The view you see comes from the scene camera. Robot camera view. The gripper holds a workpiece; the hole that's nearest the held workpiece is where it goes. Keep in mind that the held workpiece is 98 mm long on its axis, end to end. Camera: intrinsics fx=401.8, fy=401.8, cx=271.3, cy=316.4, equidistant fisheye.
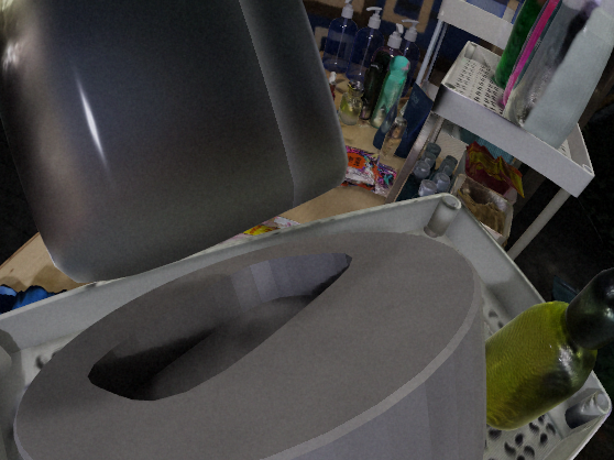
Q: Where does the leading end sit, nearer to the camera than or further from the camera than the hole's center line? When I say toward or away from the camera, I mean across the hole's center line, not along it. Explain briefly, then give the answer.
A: Leading end at (221, 223), hole at (227, 308)
Gap along the axis ≈ 18.2 mm
Pushed straight in, it lands at (249, 307)
Its miss has a component of 6.8 px nearer to the camera
Scale that way ≈ 1.52 px/mm
Offset = 6.8 / 1.52 = 4.5 mm
Answer: Nearer

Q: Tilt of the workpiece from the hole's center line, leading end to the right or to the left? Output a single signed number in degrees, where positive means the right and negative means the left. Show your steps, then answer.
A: Leading end at (221, 223)
30 mm back along its center line: (175, 79)
If it were straight, that would be at (173, 79)
The difference has a component of 1.8 px to the right
At about 5.32 px/mm, that's 1.8 / 5.32 = 0.3 mm
Its rear end leans asin(0.3 / 30) = 1° that way, so its leading end points to the left
Answer: -1

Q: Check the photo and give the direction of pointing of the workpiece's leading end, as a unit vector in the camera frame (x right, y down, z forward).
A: [0.28, 0.89, 0.37]

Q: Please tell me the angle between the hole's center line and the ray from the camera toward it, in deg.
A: 72°
